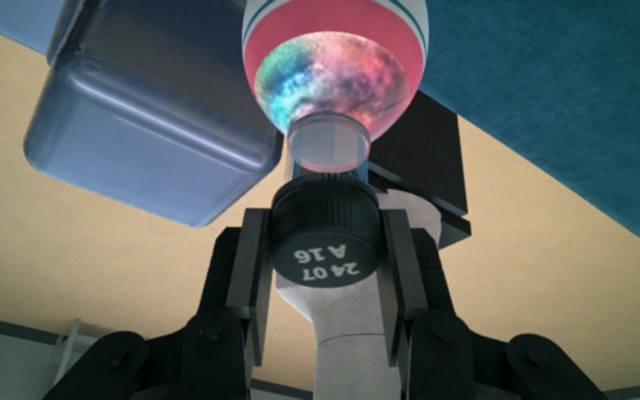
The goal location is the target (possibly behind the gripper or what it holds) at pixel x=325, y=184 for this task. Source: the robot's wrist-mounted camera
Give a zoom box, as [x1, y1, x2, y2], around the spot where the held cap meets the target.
[220, 90, 430, 300]
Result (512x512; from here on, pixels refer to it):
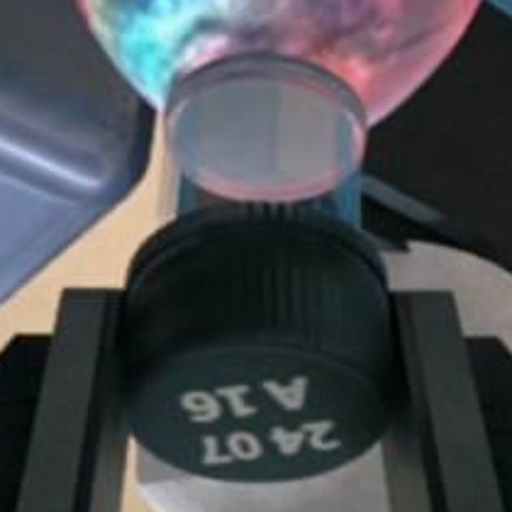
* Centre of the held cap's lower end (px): (256, 287)
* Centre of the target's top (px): (258, 230)
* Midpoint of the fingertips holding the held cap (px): (256, 384)
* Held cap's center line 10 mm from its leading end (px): (256, 356)
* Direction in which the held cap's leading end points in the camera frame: [0.00, -0.78, 0.63]
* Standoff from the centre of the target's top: 10.5 mm
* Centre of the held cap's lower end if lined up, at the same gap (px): (253, 301)
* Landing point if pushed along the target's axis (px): (261, 214)
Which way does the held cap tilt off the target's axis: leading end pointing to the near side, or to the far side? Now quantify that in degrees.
6° to the far side
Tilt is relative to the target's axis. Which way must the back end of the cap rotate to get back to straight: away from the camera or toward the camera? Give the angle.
Away from the camera, 6°
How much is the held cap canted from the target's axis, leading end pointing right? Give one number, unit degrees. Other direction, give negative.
-3
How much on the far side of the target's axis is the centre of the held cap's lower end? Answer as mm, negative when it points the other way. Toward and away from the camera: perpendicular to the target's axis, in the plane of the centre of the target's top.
-3.3
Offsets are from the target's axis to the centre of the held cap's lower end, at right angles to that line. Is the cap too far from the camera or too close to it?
Too close to the camera, by 3.3 mm.
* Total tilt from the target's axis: 7°
